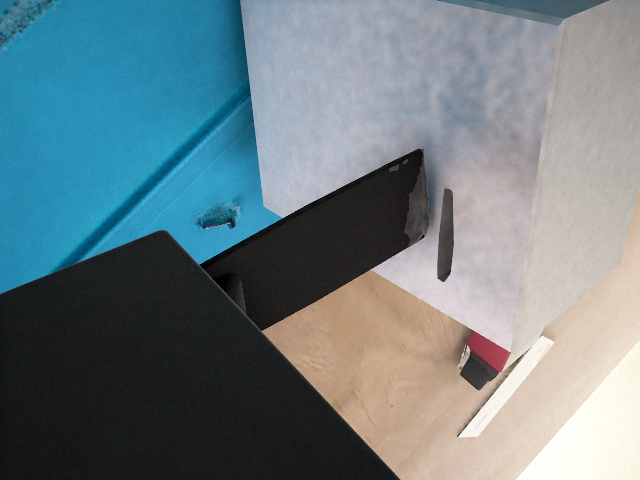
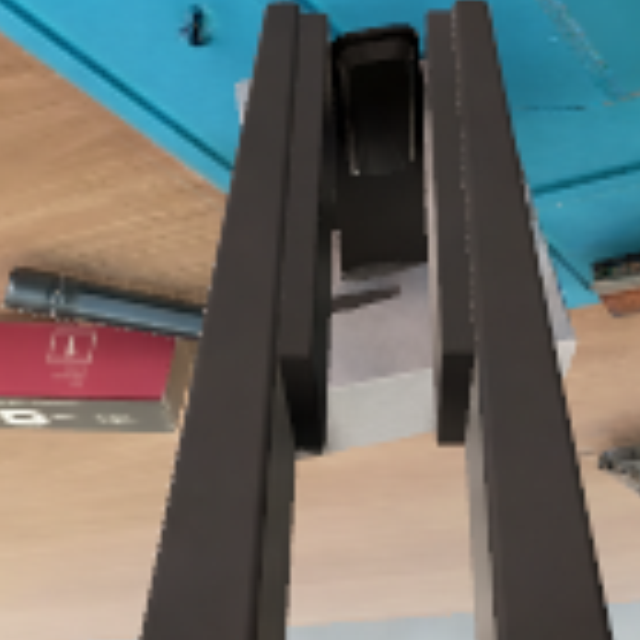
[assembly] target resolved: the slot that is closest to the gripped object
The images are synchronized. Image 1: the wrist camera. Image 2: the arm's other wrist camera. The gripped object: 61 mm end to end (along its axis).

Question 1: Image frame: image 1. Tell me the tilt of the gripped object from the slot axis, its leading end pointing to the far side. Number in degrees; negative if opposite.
-1
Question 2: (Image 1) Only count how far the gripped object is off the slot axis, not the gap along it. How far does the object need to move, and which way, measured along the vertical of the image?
7 mm toward the bottom
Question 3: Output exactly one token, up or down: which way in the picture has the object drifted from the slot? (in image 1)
up
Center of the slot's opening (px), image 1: (446, 237)
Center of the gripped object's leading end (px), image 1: (428, 193)
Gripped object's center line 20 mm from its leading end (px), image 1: (319, 253)
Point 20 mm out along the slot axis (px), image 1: (343, 301)
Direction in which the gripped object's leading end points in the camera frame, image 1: [0.76, -0.41, 0.51]
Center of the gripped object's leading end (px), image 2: (388, 273)
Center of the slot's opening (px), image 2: (351, 301)
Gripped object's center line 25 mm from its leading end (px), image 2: (384, 194)
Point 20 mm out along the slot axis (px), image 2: (347, 242)
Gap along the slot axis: 1 mm
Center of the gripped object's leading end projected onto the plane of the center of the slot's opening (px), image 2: (388, 275)
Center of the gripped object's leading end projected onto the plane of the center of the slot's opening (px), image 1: (431, 191)
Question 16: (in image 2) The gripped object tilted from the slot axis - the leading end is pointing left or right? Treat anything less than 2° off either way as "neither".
neither
